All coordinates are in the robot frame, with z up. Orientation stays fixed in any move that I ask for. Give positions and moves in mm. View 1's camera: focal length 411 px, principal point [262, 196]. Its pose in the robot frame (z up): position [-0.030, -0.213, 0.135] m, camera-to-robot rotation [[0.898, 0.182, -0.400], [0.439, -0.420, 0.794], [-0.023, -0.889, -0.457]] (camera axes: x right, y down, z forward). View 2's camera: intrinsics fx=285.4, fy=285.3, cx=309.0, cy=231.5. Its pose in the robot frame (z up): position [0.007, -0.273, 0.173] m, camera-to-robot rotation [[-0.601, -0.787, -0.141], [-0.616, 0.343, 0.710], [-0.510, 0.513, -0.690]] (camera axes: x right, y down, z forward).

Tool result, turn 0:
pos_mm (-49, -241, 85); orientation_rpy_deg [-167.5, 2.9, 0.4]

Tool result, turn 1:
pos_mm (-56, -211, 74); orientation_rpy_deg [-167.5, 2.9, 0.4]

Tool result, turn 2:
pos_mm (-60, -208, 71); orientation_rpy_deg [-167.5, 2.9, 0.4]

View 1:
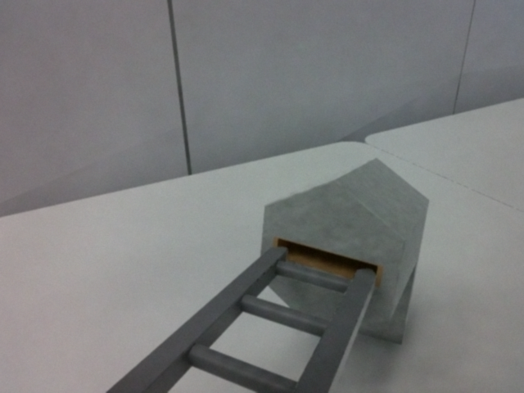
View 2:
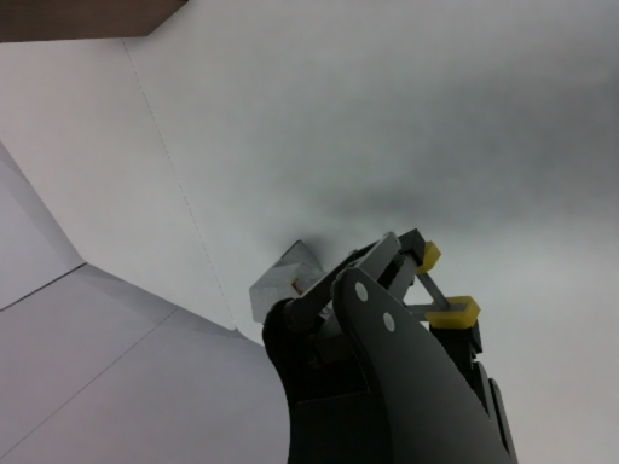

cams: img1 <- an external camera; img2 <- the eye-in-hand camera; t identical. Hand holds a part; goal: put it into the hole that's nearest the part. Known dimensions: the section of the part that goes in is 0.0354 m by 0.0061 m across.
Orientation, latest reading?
[-167.5, 2.9, 0.4]

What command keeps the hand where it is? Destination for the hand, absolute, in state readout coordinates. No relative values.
(-60, -208, 71)
